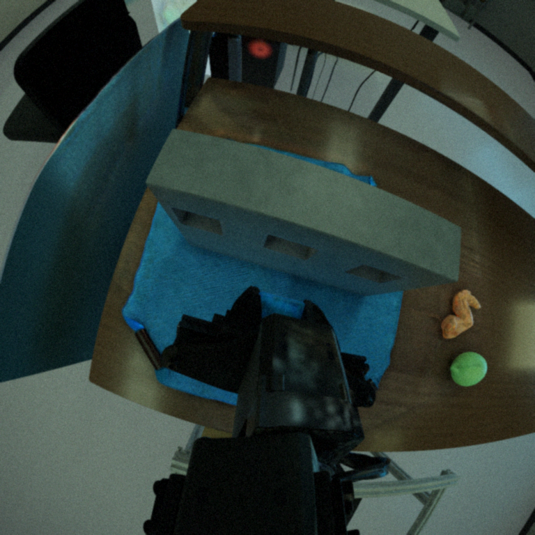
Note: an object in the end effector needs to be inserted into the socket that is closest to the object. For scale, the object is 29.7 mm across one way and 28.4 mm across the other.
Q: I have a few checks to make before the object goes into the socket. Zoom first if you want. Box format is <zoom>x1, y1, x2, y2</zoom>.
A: <zoom>220, 190, 370, 340</zoom>
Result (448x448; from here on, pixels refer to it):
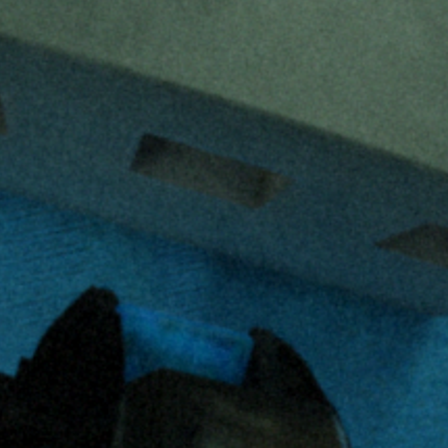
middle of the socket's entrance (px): (206, 174)
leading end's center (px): (176, 315)
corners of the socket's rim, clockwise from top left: (143, 131), (297, 178), (257, 210), (128, 171)
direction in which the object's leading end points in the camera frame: [0.26, -0.96, 0.08]
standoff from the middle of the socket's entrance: 33.1 mm
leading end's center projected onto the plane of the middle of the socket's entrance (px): (215, 167)
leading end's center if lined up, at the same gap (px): (167, 317)
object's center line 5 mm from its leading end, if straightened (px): (169, 339)

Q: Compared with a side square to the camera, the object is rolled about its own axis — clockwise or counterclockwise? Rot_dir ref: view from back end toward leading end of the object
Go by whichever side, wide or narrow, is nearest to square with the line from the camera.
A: clockwise

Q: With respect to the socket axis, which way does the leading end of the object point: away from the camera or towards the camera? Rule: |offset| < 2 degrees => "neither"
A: towards

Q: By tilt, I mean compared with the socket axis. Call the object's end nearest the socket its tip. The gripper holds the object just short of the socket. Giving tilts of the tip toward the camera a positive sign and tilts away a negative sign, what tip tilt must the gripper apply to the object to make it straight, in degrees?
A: -6°

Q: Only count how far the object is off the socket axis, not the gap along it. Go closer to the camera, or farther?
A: Farther.

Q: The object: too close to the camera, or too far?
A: Too close

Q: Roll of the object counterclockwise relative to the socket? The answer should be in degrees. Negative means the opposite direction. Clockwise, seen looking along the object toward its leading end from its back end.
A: -3
